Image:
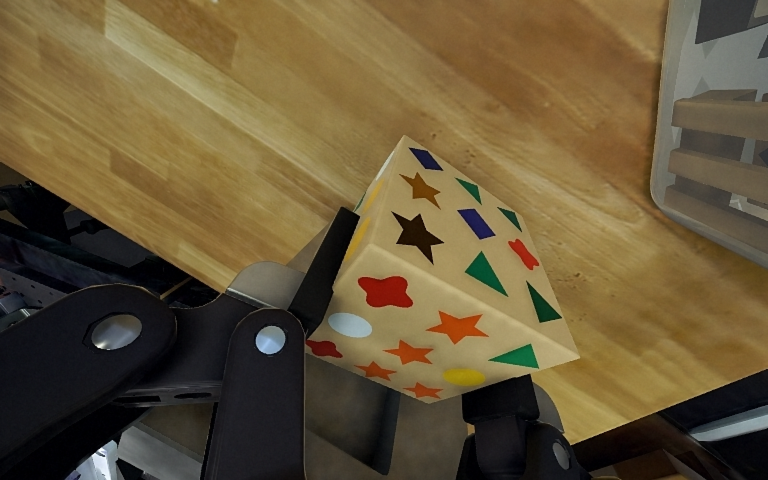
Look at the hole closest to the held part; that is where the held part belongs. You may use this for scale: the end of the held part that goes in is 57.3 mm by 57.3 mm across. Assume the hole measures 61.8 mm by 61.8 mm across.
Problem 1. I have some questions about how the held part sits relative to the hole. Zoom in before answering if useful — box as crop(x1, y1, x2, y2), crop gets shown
crop(130, 40, 570, 480)
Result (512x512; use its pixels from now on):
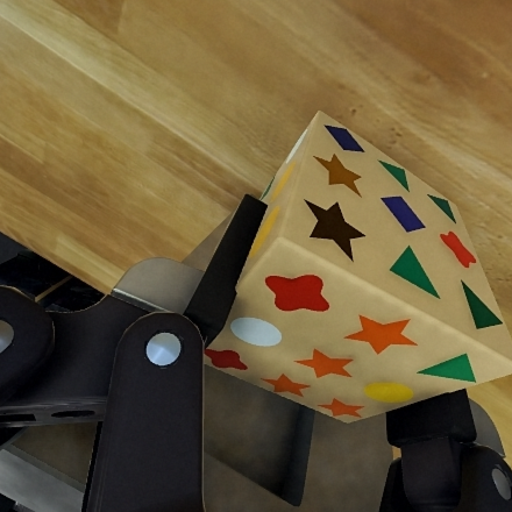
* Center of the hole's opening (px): (248,361)
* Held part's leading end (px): (288,312)
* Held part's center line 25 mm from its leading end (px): (326,278)
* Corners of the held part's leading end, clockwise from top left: (242,226), (352,285), (347,425), (180,357)
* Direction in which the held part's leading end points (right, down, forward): [-0.50, 0.59, 0.63]
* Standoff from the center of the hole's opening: 19 mm
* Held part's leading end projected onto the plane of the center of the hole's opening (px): (261,338)
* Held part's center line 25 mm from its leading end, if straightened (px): (330,269)
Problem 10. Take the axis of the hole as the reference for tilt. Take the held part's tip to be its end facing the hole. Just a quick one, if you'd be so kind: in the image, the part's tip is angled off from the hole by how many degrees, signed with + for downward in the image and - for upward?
-2.7°
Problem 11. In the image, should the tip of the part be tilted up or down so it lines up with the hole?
down
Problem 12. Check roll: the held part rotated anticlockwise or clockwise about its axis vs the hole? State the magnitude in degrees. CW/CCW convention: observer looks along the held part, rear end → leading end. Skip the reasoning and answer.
Anticlockwise, 9.3°
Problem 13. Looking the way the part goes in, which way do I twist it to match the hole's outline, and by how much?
Clockwise, 9.3°
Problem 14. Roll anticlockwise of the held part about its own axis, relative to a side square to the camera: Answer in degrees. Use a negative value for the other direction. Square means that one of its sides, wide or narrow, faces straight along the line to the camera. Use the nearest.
30.9
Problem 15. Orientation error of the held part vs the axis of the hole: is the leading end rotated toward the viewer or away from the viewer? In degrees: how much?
Away, 11.7°
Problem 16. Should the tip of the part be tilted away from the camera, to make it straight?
No
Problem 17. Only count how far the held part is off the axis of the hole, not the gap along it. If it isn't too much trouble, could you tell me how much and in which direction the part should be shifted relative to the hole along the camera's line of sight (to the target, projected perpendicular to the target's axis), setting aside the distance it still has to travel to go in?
12 mm toward the camera
